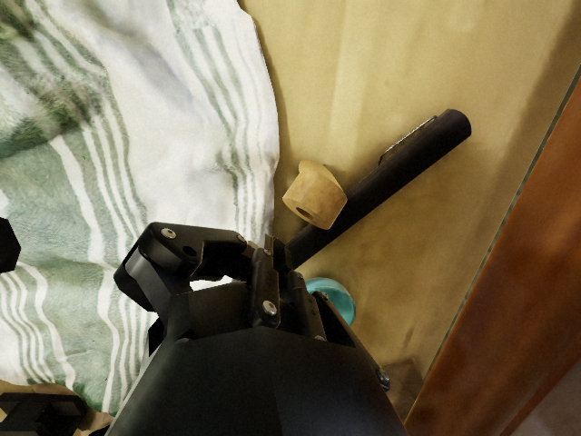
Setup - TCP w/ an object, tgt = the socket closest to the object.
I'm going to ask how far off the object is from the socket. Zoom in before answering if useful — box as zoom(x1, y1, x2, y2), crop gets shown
zoom(230, 180, 330, 280)
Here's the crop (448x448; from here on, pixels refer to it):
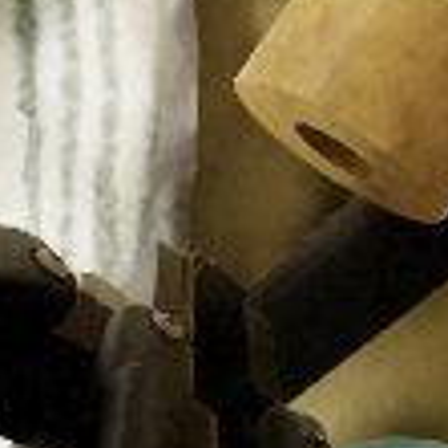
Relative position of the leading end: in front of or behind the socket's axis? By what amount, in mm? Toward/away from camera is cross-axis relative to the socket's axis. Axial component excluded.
Hard to tell from this view: probably between 5.0 mm in front and 9.0 mm behind. A closer look or another angle would help.
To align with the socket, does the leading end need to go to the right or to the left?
Right
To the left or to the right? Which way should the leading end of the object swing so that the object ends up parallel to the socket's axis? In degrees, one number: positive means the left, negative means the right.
0
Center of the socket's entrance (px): (336,153)
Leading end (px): (218,270)
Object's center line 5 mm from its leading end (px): (202,294)
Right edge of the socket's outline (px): (379,182)
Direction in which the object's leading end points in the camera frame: [0.54, -0.80, 0.27]
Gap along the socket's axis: 28.3 mm
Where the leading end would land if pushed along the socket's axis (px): (306,137)
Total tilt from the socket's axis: 6°
